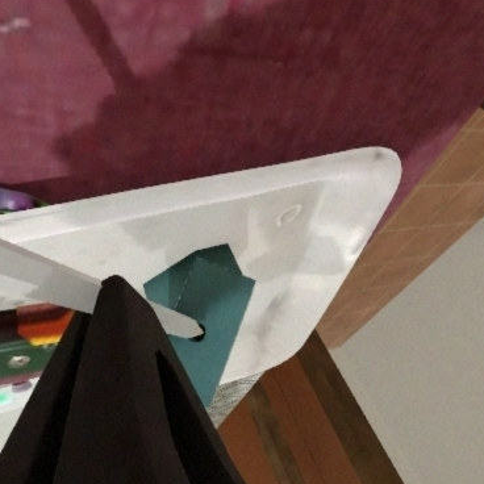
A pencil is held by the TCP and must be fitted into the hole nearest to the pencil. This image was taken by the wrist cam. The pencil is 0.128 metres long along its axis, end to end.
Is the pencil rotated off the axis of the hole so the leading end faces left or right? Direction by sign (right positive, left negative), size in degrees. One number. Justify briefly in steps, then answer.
Leading end at (201, 332)
50 mm back along its center line: (139, 311)
If it were straight, that would be at (180, 325)
The difference has a component of 41.9 px left
At about 4.41 px/mm, that's 41.9 / 4.41 = 9.5 mm
Its back end leans asin(9.5 / 50) = 11° that way, so its leading end points right
=> 11

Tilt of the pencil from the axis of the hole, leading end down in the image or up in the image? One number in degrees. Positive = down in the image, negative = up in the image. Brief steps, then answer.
Leading end at (201, 332)
50 mm back along its center line: (139, 311)
If it were straight, that would be at (180, 325)
The difference has a component of 14.8 px up in the image
At about 4.68 px/mm, that's 14.8 / 4.68 = 3.2 mm
Its back end leans asin(3.2 / 50) = 4° that way, so its leading end points down in the image
=> 4

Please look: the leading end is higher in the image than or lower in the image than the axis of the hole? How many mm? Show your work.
Leading end at (201, 332), hole at (195, 332)
Gap along the axis ≈ 3.5 mm
Pushed straight in, it lands at (202, 332)
Its miss has a component of 0.6 px down in the image
Scale that way ≈ 3.03 px/mm
Offset = 0.6 / 3.03 = 0.2 mm
=> 0.2 mm lower
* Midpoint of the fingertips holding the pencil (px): (115, 304)
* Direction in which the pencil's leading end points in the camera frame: [0.33, 0.38, 0.86]
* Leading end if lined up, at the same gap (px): (194, 331)
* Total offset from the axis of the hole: 2.4 mm
